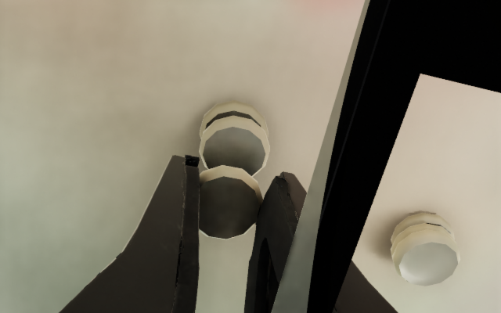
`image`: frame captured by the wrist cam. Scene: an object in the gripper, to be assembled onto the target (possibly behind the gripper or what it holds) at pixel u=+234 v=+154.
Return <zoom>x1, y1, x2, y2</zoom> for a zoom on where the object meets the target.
<zoom>120, 90, 300, 270</zoom>
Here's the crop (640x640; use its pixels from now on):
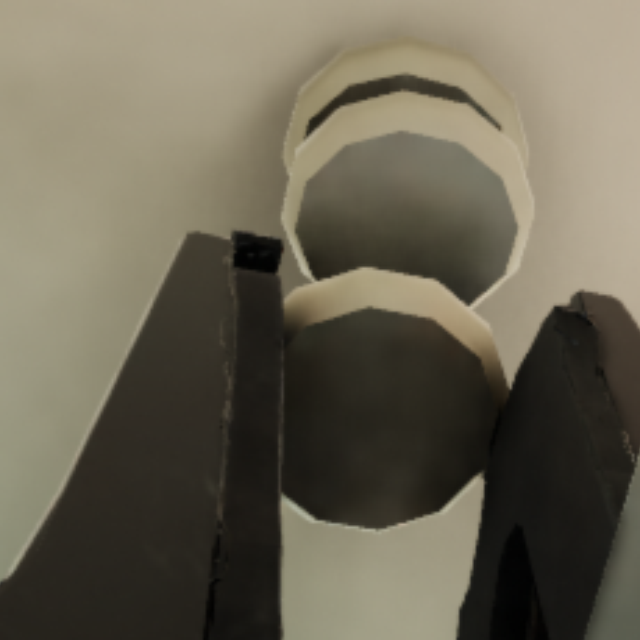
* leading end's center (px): (370, 387)
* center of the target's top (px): (406, 228)
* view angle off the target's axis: 31.2°
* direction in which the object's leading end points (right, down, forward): [-0.09, -0.36, 0.93]
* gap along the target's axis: 13 mm
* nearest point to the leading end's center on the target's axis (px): (398, 338)
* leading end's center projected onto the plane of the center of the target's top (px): (380, 275)
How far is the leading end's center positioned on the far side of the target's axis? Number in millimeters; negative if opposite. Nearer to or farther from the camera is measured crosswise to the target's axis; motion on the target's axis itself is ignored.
4
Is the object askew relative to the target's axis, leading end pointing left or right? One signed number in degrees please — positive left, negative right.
5.1
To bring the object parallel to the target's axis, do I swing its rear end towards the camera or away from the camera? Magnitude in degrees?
10.3° away
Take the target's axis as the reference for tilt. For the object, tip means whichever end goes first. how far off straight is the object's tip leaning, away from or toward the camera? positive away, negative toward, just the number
+10.3°
